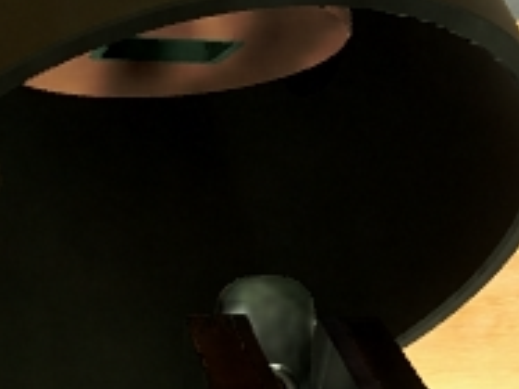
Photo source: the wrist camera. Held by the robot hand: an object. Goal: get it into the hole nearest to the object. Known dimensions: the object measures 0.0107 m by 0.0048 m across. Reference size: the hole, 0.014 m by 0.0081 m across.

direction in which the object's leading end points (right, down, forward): [-0.02, -0.98, 0.22]
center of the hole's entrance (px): (165, 50)
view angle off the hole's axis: 74 degrees
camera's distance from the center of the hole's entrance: 17.9 cm

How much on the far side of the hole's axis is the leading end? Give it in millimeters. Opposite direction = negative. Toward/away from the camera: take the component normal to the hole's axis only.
5

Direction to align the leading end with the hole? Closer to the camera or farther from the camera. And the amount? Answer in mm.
5 mm closer
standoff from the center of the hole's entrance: 26 mm

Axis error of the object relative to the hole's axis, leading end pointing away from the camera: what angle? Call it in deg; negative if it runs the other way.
-1
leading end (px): (261, 277)
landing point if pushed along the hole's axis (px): (245, 55)

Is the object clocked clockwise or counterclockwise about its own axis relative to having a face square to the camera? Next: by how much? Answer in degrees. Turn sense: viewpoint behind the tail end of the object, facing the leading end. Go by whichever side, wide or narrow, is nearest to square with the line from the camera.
12 degrees clockwise

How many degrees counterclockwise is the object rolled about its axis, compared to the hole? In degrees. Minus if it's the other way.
12
